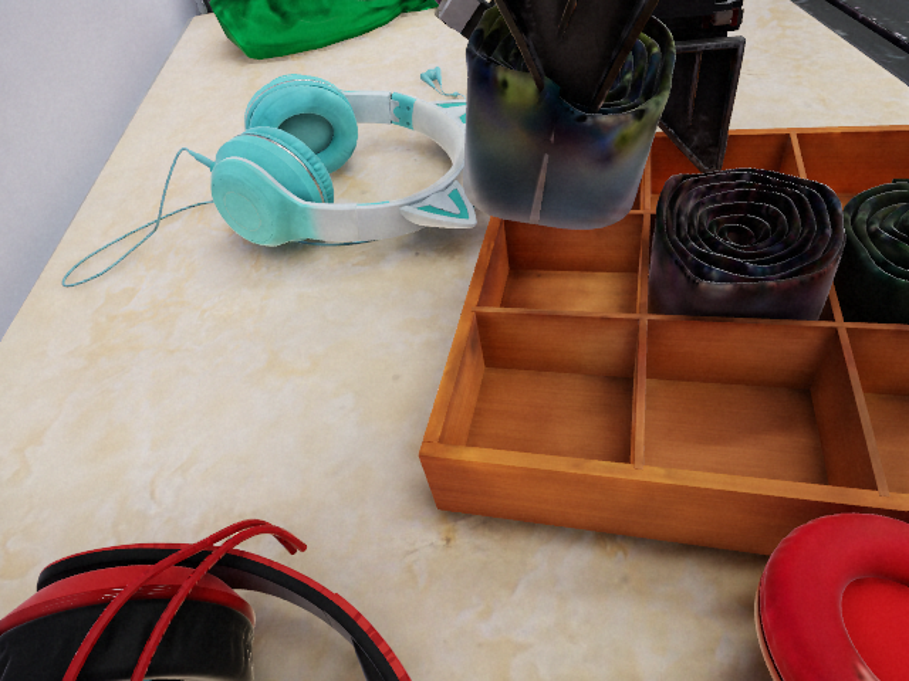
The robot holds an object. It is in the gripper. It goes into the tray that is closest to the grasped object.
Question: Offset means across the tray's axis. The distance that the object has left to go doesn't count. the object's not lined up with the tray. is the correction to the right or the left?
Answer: to the right
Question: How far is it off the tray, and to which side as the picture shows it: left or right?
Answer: 5 mm to the left
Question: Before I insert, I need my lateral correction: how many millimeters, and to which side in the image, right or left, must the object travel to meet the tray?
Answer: 5 mm, right
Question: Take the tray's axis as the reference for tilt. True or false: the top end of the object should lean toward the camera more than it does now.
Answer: False
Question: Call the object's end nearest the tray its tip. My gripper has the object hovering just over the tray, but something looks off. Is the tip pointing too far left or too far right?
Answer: Too far left.
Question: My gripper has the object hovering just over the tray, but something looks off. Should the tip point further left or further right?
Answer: Further right.
